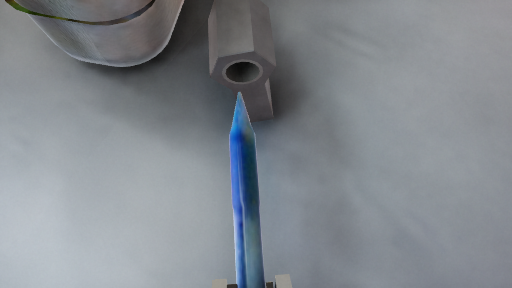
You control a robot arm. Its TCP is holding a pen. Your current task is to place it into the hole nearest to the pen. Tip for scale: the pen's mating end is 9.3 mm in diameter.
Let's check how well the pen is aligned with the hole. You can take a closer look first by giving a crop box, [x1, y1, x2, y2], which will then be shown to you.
[160, 0, 310, 150]
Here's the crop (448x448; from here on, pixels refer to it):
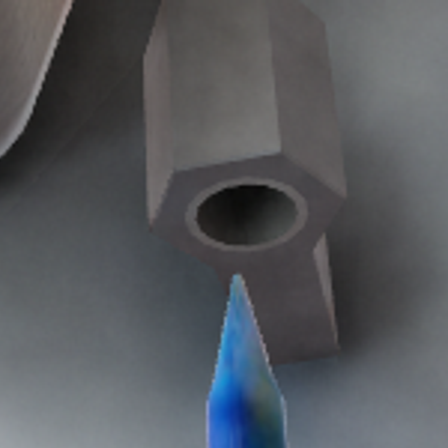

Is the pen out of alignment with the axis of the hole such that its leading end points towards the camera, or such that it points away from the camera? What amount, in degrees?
0°

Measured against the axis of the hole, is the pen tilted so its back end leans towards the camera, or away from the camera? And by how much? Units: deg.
0°

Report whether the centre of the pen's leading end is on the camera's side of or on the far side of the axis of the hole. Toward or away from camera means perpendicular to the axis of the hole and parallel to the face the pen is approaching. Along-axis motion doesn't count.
Camera's side

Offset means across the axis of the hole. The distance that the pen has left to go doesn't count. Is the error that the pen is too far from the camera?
No

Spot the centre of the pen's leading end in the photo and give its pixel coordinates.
(237, 276)

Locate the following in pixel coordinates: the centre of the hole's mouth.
(246, 216)

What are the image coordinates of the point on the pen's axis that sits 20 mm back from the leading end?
(246, 416)

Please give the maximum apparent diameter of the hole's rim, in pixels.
103 px

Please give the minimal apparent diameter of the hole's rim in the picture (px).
62 px

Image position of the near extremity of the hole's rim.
(244, 184)

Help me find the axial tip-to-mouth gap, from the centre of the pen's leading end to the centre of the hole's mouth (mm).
11 mm

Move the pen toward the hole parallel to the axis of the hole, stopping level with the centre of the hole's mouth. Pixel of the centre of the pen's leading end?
(232, 206)
